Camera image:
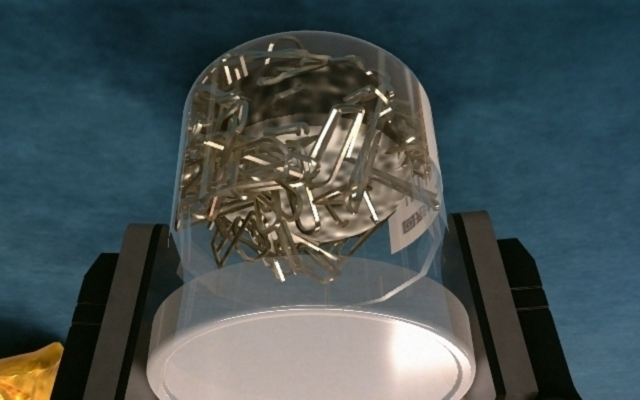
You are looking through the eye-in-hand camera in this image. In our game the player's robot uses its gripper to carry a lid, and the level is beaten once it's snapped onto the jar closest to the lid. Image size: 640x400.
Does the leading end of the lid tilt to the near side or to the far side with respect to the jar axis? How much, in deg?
far side, 0.5°

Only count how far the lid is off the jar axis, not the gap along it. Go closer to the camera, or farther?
Closer.

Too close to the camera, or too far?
Too far.

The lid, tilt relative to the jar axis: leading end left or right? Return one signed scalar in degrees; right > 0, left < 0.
0.8

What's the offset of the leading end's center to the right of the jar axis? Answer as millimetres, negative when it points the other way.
0.0

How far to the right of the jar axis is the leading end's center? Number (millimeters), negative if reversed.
0.0

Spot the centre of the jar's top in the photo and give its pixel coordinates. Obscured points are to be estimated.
(309, 252)

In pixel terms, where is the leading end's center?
(311, 339)

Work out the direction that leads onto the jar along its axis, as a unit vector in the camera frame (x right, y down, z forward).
[-0.03, -0.80, 0.59]

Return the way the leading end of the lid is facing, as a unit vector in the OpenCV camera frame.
[-0.01, -0.80, 0.60]

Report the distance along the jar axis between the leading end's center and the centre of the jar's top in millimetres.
17.3 mm

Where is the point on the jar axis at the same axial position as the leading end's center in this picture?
(311, 333)

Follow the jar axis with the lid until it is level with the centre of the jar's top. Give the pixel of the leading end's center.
(309, 258)

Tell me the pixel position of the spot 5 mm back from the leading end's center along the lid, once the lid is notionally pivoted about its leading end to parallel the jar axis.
(312, 365)
